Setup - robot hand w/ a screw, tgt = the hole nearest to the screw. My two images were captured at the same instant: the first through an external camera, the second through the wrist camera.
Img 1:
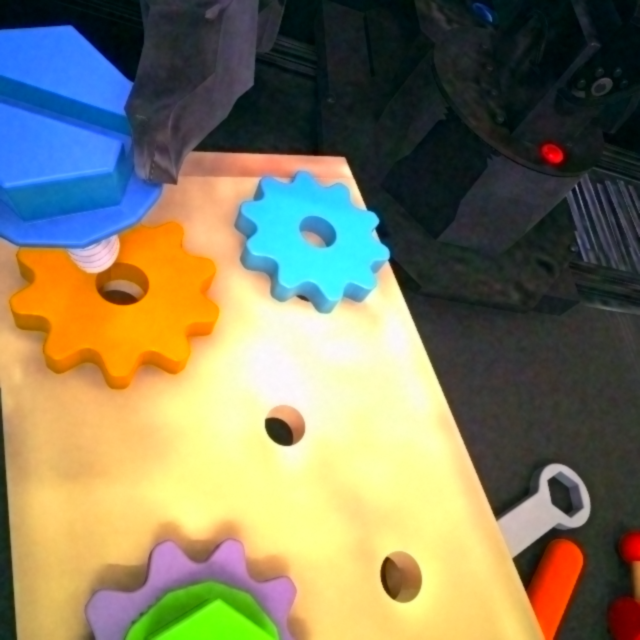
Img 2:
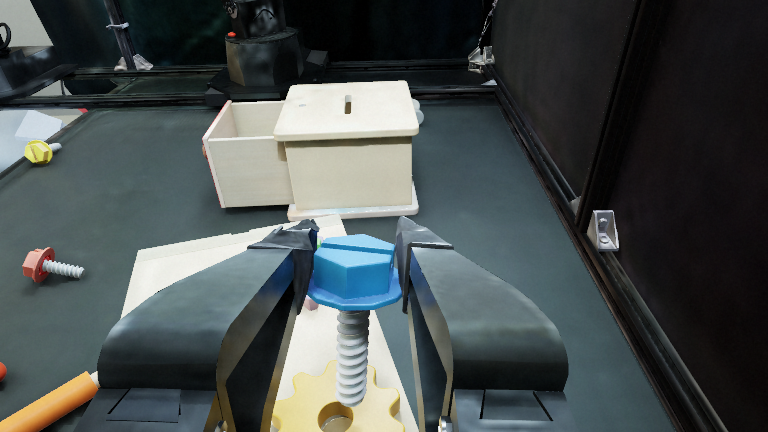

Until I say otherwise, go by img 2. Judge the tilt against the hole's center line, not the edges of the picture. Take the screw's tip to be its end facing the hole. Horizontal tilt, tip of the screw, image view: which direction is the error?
Left
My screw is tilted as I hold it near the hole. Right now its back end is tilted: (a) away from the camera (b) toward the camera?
a
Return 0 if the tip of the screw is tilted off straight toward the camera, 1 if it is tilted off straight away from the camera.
0
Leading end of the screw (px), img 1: (95, 252)
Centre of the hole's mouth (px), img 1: (122, 283)
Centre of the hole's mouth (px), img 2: (335, 417)
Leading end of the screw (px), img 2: (350, 396)
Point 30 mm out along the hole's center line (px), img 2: (327, 368)
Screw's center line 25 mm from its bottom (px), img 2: (352, 338)
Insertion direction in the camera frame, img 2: [0.03, 0.82, 0.57]
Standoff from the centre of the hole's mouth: 12.7 mm
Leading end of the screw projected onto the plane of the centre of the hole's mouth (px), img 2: (352, 416)
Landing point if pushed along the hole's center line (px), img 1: (95, 280)
